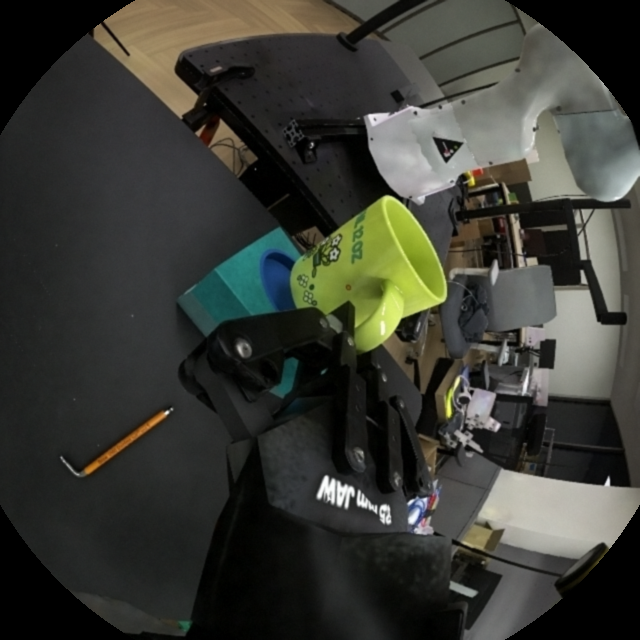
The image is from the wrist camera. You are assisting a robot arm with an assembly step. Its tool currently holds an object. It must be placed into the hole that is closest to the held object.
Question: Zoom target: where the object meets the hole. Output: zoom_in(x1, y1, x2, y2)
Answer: zoom_in(190, 140, 450, 400)
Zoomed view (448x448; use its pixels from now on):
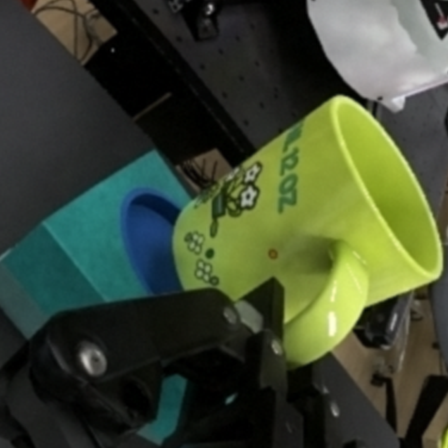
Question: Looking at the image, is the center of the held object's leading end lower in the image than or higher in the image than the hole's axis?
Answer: lower
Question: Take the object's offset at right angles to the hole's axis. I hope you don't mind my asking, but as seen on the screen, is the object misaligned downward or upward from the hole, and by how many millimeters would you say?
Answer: Downward, 18.0 mm
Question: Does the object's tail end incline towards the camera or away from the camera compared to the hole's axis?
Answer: towards
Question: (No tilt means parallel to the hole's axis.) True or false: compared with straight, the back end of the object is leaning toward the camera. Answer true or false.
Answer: true
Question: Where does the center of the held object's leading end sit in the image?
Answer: (235, 270)
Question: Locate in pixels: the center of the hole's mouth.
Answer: (182, 261)
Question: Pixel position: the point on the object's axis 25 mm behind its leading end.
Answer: (270, 250)
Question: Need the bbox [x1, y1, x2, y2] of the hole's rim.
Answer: [126, 193, 229, 335]
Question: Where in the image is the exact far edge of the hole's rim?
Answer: (210, 248)
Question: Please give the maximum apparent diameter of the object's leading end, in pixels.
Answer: 159
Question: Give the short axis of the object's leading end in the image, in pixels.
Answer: 98
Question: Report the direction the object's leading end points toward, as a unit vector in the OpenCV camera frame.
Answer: [-0.67, 0.33, 0.66]
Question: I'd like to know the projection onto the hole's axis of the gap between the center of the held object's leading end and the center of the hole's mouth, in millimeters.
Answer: 23.8
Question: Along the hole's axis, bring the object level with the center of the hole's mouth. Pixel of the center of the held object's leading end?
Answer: (199, 290)
